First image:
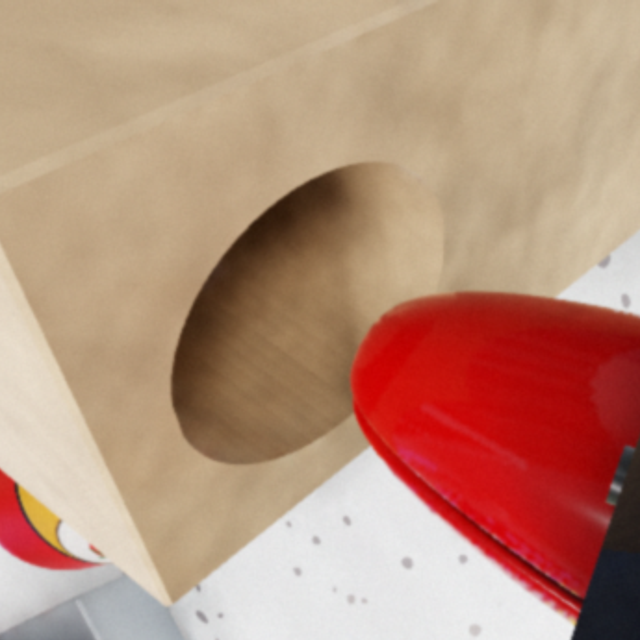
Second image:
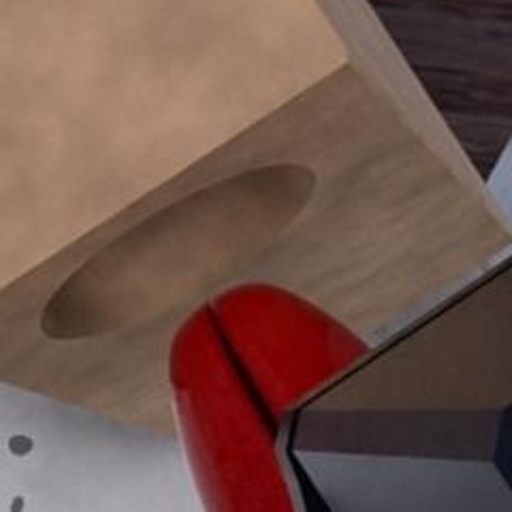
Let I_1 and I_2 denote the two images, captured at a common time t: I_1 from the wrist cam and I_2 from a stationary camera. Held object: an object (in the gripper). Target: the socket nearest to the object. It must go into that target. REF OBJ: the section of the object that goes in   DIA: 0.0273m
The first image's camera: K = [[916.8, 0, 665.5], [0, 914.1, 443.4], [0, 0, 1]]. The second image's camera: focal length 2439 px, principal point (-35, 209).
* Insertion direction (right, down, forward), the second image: [-0.46, -0.82, 0.34]
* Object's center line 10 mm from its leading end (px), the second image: (266, 386)
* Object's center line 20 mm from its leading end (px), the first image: (577, 447)
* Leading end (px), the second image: (209, 299)
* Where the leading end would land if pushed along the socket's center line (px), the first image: (324, 318)

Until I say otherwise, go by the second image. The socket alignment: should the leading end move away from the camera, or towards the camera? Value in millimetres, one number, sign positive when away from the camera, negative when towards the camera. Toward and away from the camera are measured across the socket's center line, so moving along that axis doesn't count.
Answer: +0.1
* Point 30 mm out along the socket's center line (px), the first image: (595, 512)
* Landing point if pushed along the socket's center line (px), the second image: (182, 252)
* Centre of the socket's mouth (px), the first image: (325, 321)
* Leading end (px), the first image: (371, 351)
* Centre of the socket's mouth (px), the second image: (178, 254)
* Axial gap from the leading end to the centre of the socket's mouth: 5.5 mm

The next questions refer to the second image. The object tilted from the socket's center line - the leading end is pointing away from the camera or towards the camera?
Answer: Towards

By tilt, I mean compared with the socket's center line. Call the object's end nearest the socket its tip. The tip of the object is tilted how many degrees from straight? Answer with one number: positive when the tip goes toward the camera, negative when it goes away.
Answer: +11°

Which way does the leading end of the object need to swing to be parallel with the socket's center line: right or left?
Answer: Right

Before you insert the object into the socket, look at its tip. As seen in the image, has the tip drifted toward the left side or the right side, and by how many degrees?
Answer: The left side, 3 degrees
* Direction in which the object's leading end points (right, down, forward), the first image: [-0.90, -0.42, 0.10]
